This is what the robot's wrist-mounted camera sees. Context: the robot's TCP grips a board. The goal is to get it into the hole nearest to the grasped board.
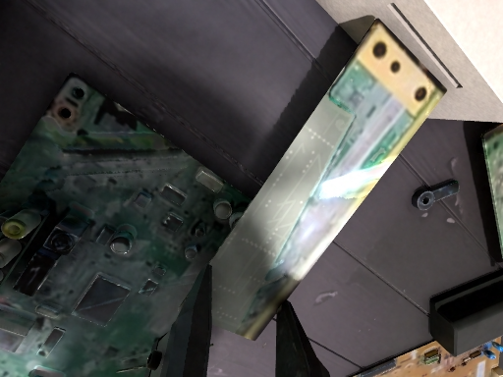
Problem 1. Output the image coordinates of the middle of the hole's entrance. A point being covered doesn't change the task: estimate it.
[427, 49]
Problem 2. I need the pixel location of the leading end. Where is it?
[414, 55]
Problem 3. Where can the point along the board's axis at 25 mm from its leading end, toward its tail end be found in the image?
[376, 108]
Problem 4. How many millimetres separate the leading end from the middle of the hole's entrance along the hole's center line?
1.9 mm
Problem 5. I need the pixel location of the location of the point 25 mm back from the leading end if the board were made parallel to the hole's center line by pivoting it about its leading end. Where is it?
[376, 107]
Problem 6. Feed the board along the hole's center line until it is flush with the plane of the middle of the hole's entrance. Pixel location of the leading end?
[417, 51]
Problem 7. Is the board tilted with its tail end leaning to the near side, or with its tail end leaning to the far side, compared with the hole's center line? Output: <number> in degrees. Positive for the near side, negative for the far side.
-4
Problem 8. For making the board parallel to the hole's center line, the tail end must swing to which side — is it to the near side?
Yes
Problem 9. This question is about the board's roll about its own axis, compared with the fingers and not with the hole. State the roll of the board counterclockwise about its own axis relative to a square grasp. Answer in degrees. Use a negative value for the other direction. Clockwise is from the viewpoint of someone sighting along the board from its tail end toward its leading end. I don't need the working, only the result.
+1
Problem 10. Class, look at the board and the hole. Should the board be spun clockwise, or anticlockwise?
clockwise
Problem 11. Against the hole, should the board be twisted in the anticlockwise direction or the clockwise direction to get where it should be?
clockwise
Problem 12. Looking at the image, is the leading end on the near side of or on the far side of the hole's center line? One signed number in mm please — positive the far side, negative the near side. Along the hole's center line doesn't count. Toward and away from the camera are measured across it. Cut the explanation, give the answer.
+4.1
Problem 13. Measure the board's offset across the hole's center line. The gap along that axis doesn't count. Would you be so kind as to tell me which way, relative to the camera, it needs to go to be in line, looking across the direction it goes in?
Toward the camera
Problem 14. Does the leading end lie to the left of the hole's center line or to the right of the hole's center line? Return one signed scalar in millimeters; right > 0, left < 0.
-2.5
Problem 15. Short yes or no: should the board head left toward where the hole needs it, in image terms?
No
